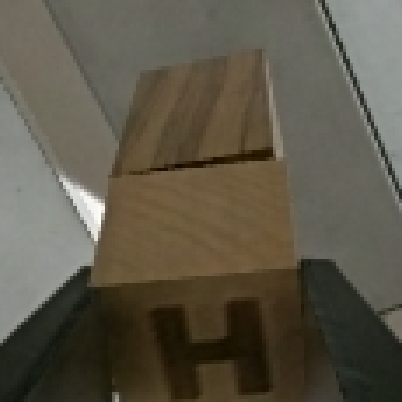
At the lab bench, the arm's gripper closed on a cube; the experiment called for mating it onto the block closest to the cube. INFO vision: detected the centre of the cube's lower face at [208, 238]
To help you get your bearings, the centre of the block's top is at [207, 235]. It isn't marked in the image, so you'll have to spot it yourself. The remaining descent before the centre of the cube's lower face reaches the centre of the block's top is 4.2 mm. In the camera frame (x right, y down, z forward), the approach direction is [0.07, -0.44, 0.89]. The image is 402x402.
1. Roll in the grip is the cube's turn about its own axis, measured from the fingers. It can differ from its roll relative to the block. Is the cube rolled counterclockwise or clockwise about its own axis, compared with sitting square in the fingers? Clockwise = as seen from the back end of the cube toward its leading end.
counterclockwise
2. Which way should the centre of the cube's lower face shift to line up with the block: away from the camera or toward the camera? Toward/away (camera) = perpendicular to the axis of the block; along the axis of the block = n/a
away
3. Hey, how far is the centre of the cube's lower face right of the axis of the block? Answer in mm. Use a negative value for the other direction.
0.3
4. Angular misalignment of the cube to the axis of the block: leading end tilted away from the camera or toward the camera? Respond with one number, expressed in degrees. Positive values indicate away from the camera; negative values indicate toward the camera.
-7
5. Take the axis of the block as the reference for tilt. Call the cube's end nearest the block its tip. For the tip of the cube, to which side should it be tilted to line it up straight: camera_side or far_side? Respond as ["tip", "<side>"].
["tip", "far_side"]
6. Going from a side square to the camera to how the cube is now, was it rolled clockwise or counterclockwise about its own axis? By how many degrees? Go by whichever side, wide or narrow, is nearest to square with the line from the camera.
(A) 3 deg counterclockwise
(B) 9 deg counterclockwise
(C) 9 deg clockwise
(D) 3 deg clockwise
B
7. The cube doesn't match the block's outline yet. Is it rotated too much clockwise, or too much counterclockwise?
It's rotated too much clockwise.
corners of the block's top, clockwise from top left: [107, 176], [274, 145], [302, 292], [146, 316]
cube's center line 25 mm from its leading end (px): [206, 335]
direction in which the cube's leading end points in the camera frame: [0.06, -0.55, 0.83]
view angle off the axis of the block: 28 deg
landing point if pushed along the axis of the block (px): [209, 227]
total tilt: 7 deg
